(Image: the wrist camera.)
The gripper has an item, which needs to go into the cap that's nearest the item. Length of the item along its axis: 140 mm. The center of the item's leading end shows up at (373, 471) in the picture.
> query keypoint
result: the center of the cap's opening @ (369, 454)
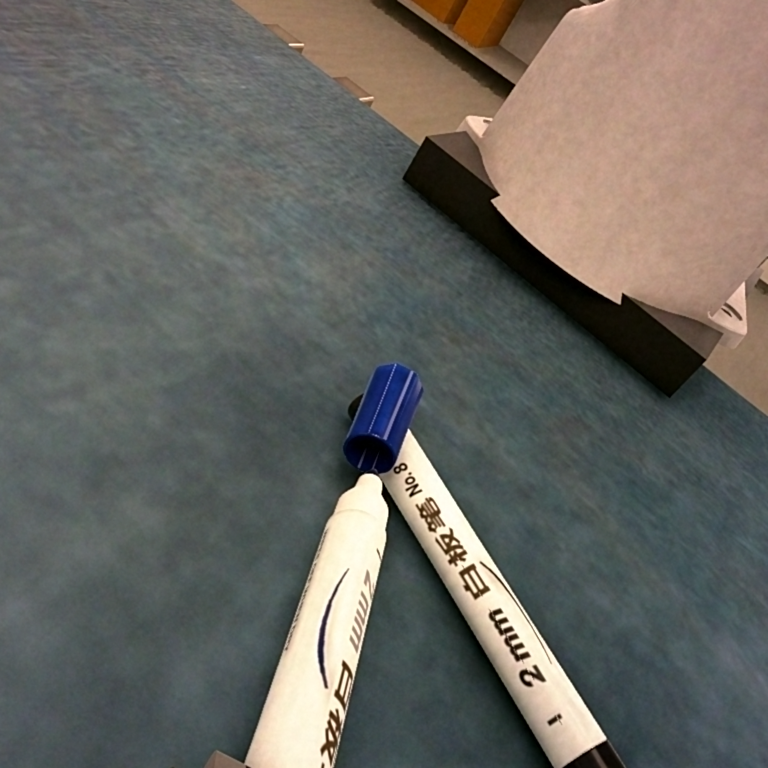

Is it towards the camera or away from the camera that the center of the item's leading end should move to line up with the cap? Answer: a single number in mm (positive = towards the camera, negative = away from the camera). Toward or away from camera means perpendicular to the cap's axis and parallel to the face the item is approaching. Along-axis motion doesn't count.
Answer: 3
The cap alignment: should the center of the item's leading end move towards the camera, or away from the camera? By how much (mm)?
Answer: Towards, 3 mm
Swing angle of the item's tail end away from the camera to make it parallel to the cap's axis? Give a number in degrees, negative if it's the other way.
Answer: 11
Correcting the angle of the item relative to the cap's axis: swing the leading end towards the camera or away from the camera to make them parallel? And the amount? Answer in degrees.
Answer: Towards, 11°
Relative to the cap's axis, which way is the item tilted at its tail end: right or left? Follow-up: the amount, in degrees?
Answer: Right, 3°
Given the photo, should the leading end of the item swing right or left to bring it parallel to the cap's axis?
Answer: Right
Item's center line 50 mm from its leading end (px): (335, 604)
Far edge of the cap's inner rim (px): (363, 470)
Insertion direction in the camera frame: [0.25, -0.61, 0.75]
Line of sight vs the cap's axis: 46°
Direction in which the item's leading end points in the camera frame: [0.15, -0.47, 0.87]
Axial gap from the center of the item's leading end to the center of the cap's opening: 3 mm
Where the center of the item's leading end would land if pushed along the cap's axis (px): (376, 464)
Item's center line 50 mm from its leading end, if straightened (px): (313, 628)
